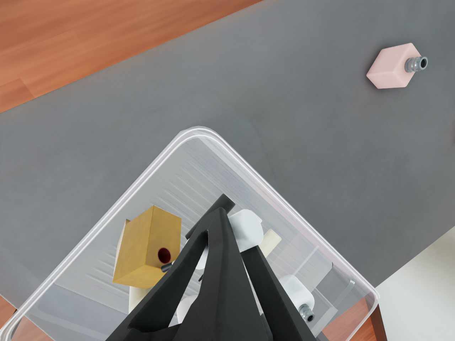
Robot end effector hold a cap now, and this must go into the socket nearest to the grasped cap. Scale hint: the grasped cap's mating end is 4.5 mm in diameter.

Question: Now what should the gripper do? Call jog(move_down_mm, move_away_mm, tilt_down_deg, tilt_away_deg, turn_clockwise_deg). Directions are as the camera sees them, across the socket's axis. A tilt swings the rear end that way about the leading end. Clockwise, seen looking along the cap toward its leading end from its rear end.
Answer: jog(-7.4, 6.3, 0, 2, 0)
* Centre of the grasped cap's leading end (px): [163, 268]
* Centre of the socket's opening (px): [164, 255]
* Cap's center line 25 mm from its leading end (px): [190, 256]
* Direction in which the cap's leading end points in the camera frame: [-0.74, 0.49, 0.46]
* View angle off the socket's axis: 42 degrees
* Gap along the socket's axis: 1.8 mm
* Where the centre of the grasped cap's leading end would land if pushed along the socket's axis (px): [161, 269]
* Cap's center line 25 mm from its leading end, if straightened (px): [190, 255]
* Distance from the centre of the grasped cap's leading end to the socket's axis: 9.7 mm
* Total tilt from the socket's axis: 2 degrees
